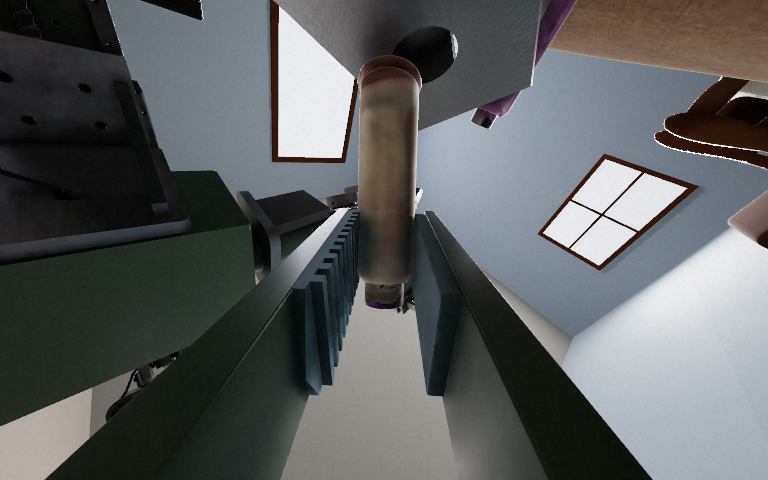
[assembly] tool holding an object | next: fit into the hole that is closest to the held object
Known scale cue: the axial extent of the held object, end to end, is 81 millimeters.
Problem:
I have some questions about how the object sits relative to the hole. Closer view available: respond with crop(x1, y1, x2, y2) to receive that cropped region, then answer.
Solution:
crop(180, 0, 540, 360)
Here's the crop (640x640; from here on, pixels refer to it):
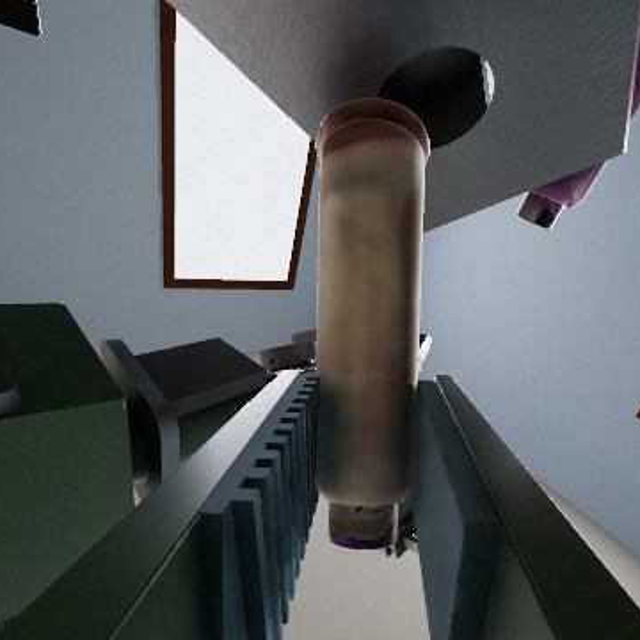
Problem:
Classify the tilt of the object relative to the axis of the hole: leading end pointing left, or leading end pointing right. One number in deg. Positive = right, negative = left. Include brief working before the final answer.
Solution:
Leading end at [373, 144]
50 mm back along its center line: [366, 386]
If it were straight, that would be at [404, 384]
The difference has a component of 37.5 px left
At about 4.89 px/mm, that's 37.5 / 4.89 = 7.7 mm
Its back end leans asin(7.7 / 50) = 9° that way, so its leading end points right
So: 9
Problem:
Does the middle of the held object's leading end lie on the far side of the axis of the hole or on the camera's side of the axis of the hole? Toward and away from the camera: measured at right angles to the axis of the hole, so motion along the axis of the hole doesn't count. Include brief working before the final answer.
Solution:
Leading end at [373, 144], hole at [432, 107]
Gap along the axis ≈ 8.0 mm
Pushed straight in, it lands at [368, 107]
Its miss has a component of 17.7 px towards the camera
Scale that way ≈ 3.82 px/mm
Offset = 17.7 / 3.82 = 4.6 mm
So: Camera's side
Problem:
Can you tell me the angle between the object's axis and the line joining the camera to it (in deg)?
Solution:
53
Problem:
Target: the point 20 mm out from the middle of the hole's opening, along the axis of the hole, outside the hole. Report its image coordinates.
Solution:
[444, 199]
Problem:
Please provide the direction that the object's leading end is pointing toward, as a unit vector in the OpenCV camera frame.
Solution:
[0.03, -1.00, 0.02]
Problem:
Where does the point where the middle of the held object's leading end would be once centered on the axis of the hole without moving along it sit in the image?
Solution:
[437, 143]
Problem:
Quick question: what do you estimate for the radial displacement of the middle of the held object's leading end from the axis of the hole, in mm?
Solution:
13.8
